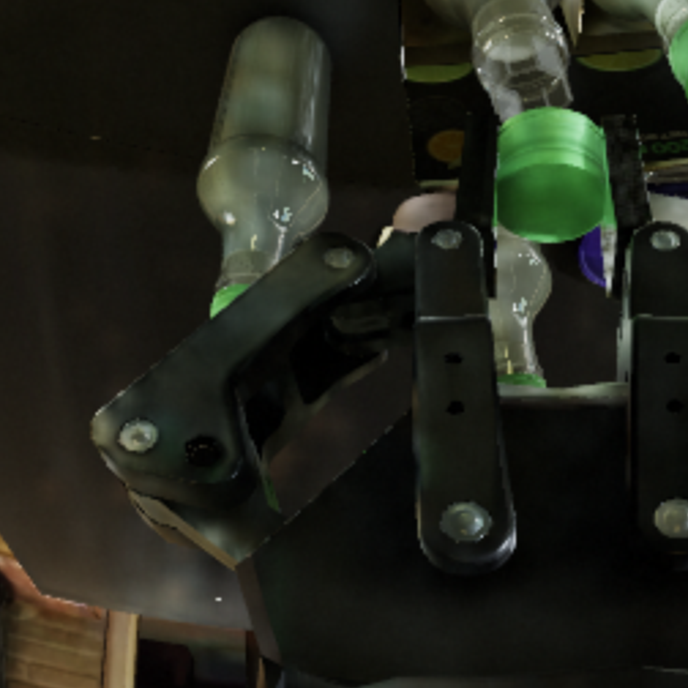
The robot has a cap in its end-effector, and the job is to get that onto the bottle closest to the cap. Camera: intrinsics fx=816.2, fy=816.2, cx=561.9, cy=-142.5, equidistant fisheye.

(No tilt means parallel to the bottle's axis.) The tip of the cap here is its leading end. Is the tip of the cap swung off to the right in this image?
Yes.
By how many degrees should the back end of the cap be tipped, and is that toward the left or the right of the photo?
9°, toward the right.
